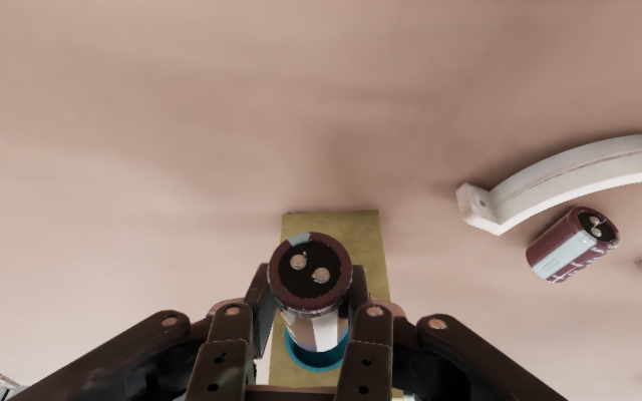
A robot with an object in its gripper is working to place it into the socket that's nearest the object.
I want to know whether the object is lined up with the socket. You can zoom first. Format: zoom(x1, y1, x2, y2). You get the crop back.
zoom(250, 161, 490, 401)
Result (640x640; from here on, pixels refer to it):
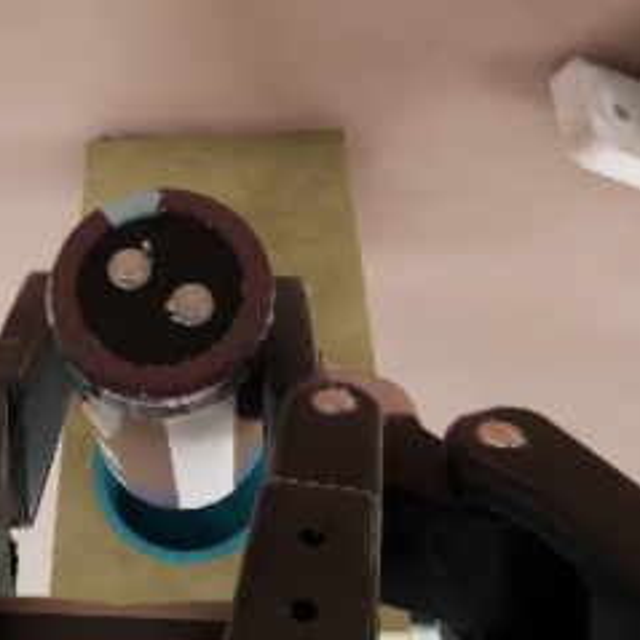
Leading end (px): (181, 423)
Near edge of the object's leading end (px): (200, 508)
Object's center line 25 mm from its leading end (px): (174, 376)
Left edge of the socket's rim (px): (103, 481)
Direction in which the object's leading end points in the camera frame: [0.04, 0.57, 0.82]
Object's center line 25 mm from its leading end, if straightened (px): (168, 362)
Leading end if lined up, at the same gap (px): (182, 433)
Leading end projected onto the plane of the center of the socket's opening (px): (187, 450)
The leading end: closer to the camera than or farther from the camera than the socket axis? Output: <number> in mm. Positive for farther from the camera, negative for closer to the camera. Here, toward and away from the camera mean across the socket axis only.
1.9
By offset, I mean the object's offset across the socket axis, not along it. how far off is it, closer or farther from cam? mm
farther, 1.9 mm
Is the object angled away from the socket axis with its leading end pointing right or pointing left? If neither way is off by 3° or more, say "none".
none
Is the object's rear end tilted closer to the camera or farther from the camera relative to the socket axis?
Closer
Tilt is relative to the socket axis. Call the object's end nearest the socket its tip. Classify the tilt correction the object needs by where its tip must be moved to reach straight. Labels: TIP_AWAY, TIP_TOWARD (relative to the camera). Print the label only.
TIP_TOWARD
